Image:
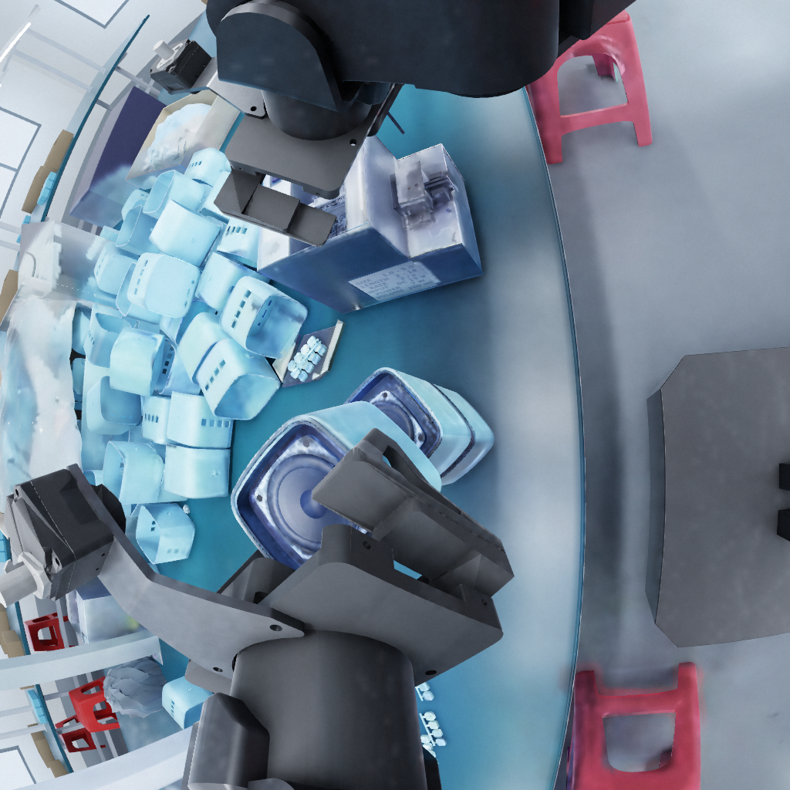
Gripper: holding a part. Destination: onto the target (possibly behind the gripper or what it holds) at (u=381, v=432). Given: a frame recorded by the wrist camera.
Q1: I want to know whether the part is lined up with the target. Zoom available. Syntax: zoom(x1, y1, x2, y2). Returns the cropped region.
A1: zoom(230, 280, 580, 630)
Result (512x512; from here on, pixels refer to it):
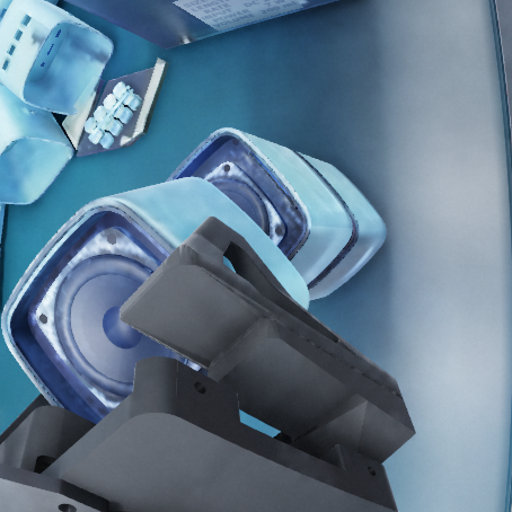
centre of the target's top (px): (221, 222)
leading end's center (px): (197, 290)
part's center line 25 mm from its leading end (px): (170, 309)
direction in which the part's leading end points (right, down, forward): [0.31, -0.08, 0.95]
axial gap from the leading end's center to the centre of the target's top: 44.2 mm
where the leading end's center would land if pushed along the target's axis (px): (248, 284)
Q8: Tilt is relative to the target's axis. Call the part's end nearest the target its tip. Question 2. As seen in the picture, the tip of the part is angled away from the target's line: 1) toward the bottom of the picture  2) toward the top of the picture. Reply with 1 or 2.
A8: 2
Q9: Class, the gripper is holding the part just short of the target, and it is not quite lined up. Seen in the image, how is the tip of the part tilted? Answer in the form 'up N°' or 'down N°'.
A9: up 12°
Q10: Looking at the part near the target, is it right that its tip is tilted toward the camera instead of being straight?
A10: No
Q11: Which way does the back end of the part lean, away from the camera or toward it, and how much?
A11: Toward the camera, 9 degrees.
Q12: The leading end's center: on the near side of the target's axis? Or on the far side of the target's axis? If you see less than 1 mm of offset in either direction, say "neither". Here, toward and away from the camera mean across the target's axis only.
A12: near side
